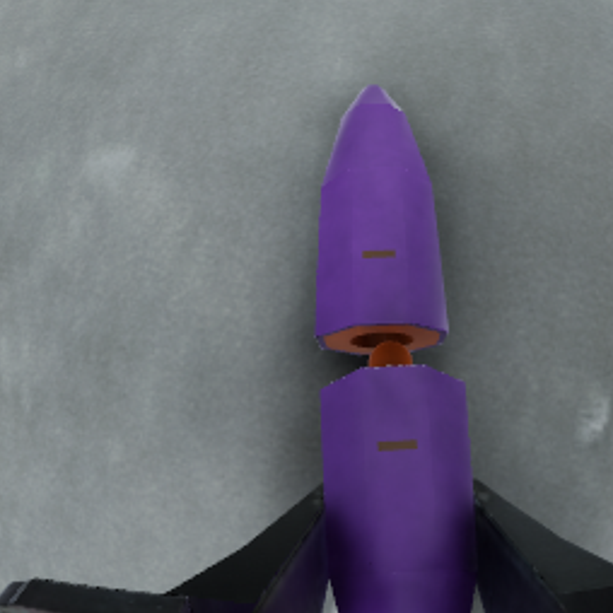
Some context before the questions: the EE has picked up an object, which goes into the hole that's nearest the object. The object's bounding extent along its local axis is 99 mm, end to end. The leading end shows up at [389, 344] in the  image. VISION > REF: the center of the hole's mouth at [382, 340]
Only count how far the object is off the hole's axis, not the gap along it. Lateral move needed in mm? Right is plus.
-1.9 mm

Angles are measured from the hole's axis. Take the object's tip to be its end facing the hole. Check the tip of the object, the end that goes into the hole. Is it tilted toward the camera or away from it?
Away from it

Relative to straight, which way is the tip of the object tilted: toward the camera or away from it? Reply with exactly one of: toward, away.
away

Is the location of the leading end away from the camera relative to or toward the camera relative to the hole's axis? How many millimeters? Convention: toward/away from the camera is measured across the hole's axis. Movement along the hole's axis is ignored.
Unclear from this view: somewhere between 13.0 mm toward and 1.0 mm toward. I'd look again from closer, or from another side.
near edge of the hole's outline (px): [381, 332]
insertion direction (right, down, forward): [-0.03, -0.98, 0.19]
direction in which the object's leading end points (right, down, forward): [-0.04, -0.88, 0.47]
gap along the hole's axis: 2.2 mm
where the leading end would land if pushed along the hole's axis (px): [389, 336]
